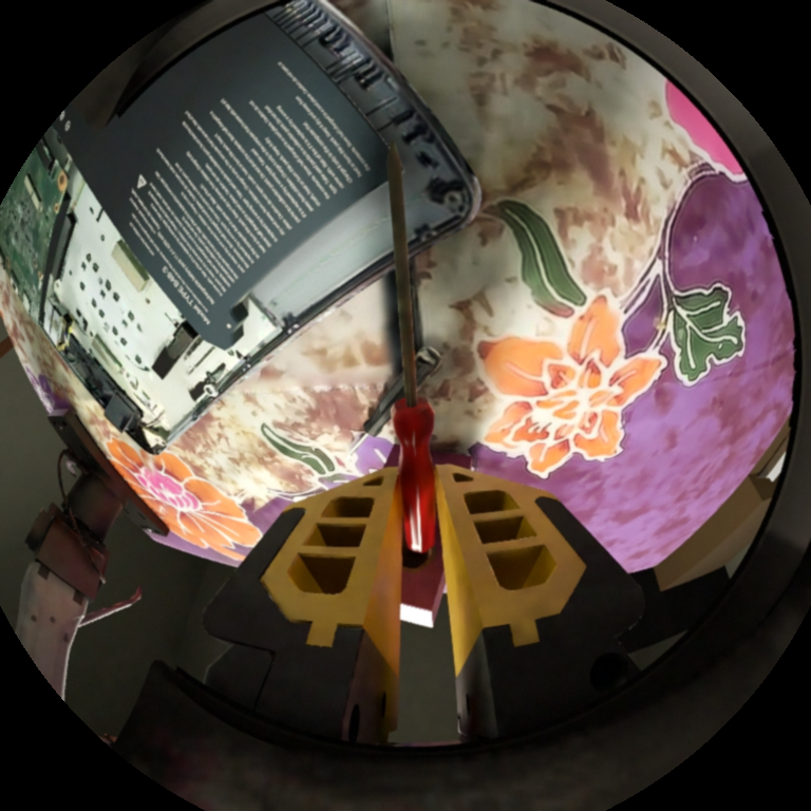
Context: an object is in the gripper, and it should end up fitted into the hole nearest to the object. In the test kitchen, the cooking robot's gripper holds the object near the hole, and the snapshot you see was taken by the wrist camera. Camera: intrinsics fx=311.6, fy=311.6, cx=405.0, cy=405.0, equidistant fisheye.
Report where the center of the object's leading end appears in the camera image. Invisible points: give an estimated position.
(420, 545)
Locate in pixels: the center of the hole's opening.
(410, 549)
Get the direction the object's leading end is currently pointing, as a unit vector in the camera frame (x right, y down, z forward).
[0.07, 0.87, 0.49]
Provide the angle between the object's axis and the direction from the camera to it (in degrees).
35
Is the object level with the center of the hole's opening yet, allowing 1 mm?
no
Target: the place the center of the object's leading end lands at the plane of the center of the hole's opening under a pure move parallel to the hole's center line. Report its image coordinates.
(421, 554)
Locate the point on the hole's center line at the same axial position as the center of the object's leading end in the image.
(409, 540)
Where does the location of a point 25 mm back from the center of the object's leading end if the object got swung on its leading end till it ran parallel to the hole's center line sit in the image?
(416, 509)
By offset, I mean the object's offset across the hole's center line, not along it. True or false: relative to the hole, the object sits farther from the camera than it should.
False
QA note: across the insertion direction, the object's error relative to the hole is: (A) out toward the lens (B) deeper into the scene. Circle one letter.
A
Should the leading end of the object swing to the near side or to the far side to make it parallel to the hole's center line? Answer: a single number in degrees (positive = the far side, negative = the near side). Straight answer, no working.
+9
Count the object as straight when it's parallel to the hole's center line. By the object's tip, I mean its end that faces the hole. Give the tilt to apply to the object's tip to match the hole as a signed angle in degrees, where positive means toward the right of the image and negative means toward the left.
+2°
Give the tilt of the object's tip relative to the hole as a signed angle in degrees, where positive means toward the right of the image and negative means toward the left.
-2°
